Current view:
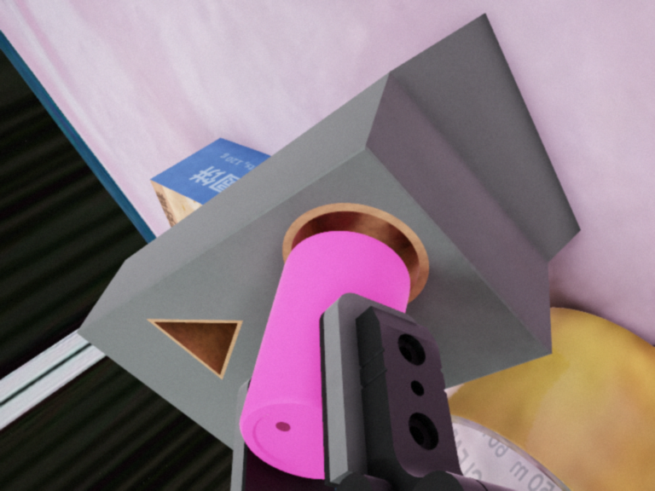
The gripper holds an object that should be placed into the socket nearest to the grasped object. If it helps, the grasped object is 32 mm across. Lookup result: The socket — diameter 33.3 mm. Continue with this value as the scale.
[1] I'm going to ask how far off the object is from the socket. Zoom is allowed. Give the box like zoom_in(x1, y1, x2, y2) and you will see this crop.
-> zoom_in(180, 131, 540, 491)
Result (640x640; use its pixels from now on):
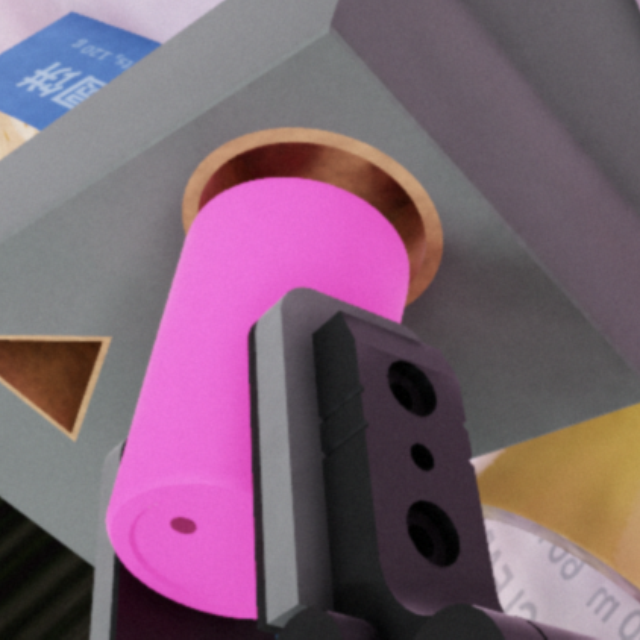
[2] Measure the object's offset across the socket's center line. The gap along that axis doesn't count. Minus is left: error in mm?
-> -0.6 mm
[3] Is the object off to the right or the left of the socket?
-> It's off to the left.
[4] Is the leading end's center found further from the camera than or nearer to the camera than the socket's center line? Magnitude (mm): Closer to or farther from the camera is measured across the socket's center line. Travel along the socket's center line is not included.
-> Further, 1.6 mm
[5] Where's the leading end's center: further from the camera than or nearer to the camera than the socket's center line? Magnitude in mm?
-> Further, 1.6 mm
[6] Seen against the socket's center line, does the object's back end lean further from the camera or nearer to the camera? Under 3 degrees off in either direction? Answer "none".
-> none
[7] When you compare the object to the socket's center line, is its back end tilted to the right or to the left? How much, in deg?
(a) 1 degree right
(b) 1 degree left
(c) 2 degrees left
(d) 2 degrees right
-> d
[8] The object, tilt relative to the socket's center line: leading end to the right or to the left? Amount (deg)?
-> Left, 2 degrees
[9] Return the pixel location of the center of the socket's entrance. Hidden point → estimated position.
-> [309, 234]
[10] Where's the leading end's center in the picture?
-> [296, 265]
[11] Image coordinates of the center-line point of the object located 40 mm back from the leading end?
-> [241, 502]
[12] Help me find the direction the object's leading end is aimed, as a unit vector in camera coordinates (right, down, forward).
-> [0.18, -0.64, 0.75]
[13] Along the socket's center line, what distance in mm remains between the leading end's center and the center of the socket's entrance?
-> 5.2 mm
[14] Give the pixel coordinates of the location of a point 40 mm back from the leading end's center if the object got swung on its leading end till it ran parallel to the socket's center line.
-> [227, 502]
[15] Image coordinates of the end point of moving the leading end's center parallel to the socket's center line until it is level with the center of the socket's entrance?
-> [303, 240]
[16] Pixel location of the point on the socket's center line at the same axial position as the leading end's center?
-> [302, 258]
